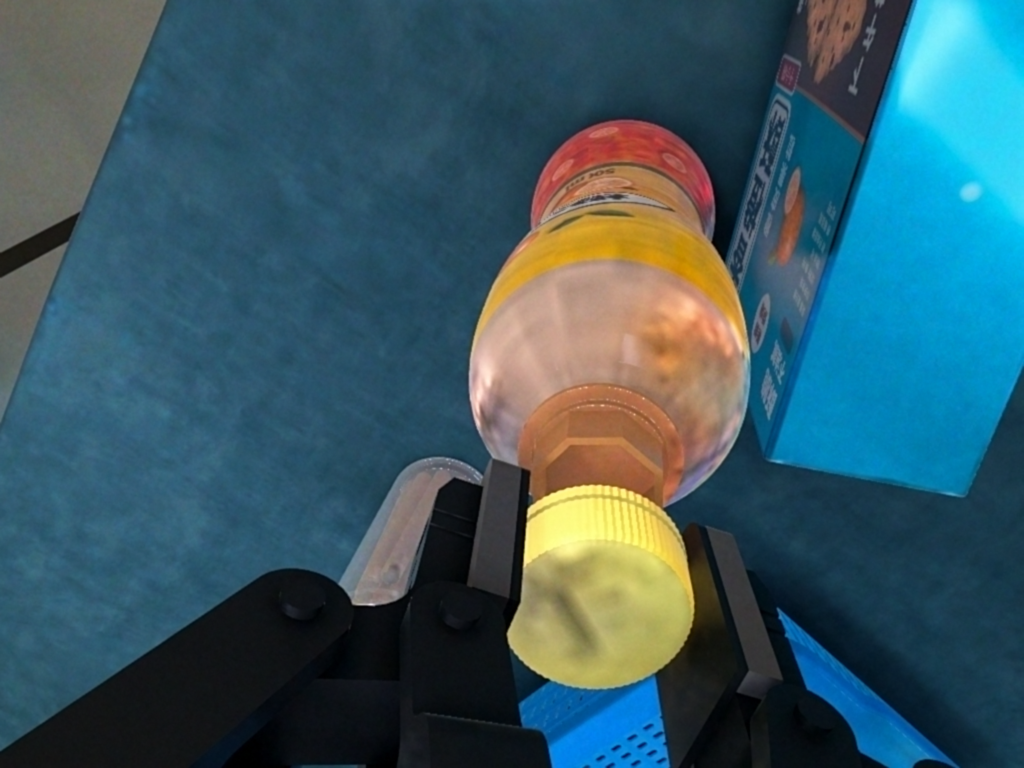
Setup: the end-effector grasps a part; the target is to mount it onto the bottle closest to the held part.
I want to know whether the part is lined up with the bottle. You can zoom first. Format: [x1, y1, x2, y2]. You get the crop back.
[490, 400, 770, 680]
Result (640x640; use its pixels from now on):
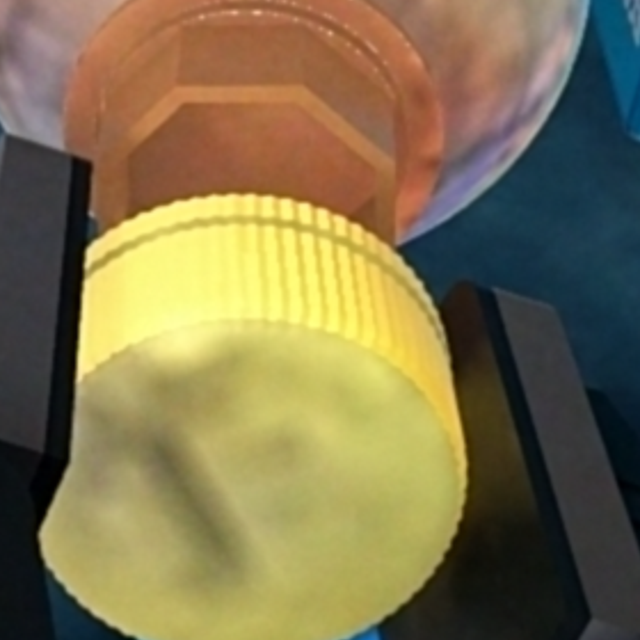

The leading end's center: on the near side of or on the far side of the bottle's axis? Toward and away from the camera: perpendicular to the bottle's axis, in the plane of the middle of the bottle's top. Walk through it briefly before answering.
Leading end at (235, 373), bottle at (244, 217)
Gap along the axis ≈ 15.1 mm
Pushed straight on, it lands at (242, 255)
Its miss has a component of 38.3 px to the far side
Scale that way ≈ 10.68 px/mm
Offset = 38.3 / 10.68 = 3.6 mm
So: Far side

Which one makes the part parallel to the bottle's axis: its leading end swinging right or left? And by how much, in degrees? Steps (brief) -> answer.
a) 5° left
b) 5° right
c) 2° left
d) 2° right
Leading end at (235, 373)
10 mm back along its center line: (242, 462)
If it were straight, that would be at (229, 464)
The difference has a component of 12.5 px right
At about 14.84 px/mm, that's 12.5 / 14.84 = 0.8 mm
Its tail end leans asin(0.8 / 10) = 5° that way, so its leading end points left
So: b
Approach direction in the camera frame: [0.12, -0.43, 0.89]
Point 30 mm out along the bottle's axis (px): (230, 470)
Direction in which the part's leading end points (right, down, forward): [0.03, -0.41, 0.91]
